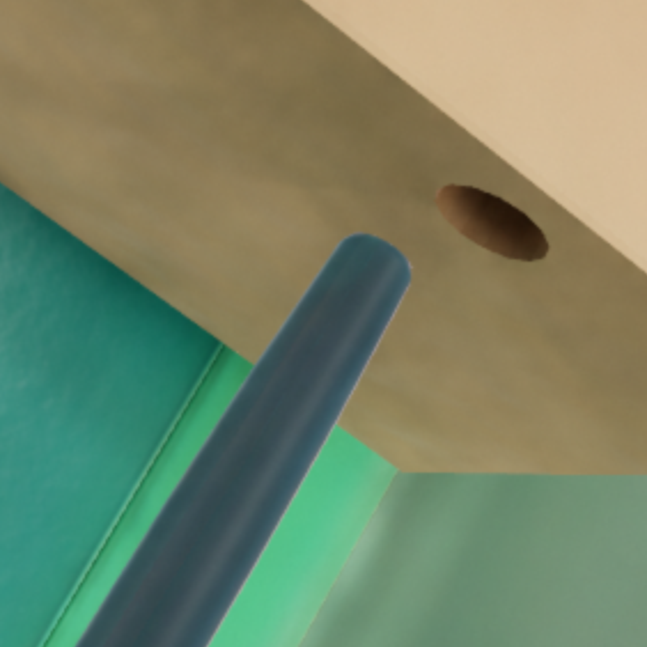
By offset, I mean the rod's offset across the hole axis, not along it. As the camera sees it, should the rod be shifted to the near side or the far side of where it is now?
the far side
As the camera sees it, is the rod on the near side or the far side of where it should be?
the near side
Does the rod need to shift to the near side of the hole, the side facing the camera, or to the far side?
far
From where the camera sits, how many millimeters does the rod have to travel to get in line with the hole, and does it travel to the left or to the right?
5.1 mm, to the right
